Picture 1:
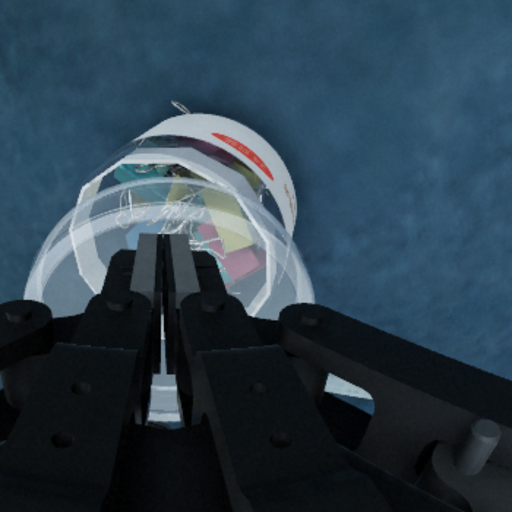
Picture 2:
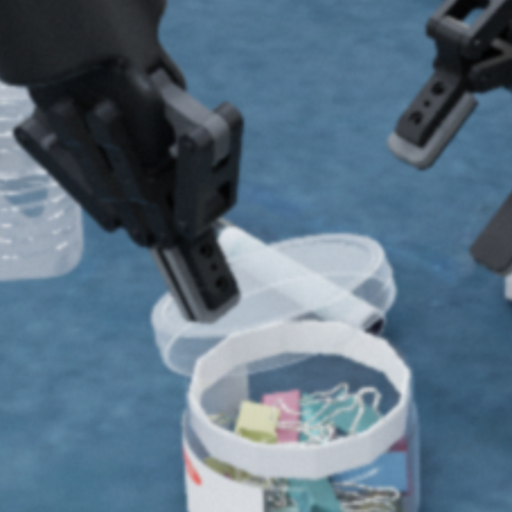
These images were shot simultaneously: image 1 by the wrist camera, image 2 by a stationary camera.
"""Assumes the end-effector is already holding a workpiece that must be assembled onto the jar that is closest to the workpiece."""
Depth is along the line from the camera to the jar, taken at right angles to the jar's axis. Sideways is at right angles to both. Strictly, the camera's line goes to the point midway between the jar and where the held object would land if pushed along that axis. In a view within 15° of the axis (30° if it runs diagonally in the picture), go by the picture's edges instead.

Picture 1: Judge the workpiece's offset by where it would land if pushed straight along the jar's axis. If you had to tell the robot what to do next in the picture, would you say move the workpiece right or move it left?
I'd say move it left.

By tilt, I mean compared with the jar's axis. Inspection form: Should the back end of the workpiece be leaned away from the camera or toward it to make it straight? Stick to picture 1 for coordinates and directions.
The back end should be leaned 10° away from the camera.

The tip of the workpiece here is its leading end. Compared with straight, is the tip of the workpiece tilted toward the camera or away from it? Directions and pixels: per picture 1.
The tip is tilted 10° away from the camera.

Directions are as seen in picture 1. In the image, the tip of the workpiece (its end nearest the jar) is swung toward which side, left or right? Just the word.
left
